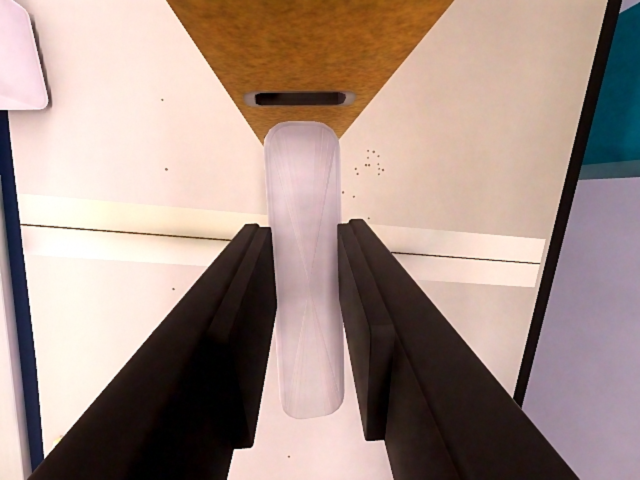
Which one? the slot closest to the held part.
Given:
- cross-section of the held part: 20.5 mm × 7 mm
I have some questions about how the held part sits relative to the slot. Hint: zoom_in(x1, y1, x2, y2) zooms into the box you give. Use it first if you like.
zoom_in(140, 80, 460, 400)
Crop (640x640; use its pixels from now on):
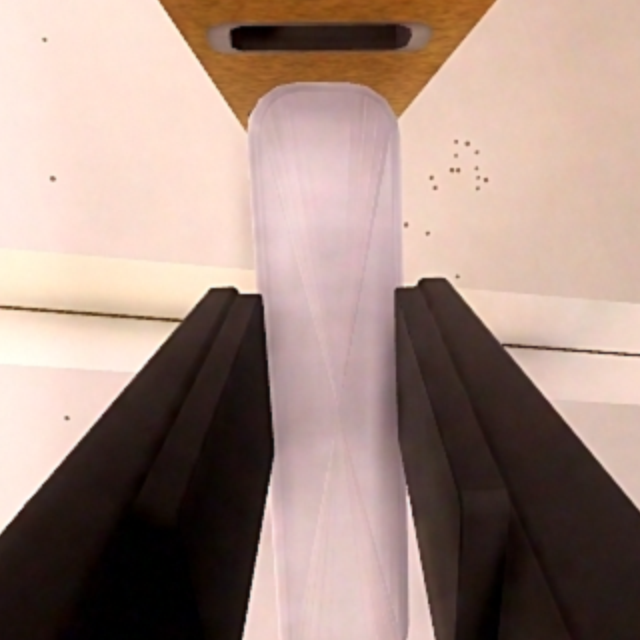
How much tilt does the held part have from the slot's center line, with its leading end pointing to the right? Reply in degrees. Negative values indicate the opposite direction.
0
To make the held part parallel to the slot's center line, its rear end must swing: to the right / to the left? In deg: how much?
0 deg
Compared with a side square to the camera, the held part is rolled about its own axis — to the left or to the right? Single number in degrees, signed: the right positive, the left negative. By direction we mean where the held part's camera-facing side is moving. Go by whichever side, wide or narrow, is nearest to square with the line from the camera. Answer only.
+5
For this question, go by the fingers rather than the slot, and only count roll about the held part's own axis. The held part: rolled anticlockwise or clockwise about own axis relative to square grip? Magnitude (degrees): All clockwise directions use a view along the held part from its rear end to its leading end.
clockwise, 7 deg
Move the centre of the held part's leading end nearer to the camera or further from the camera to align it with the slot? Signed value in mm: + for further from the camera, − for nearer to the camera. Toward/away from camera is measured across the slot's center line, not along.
-5.1
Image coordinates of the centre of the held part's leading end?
[322, 83]
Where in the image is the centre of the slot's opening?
[320, 38]
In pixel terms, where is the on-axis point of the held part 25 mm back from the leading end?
[330, 273]
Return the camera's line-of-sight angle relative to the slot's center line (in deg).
72 deg
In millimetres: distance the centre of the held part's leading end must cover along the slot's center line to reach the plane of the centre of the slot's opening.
3.8 mm
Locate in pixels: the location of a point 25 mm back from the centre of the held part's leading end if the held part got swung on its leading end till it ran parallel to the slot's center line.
[331, 273]
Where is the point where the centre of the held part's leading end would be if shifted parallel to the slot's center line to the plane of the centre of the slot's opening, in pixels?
[320, 52]
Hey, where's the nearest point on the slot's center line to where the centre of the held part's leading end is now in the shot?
[322, 72]
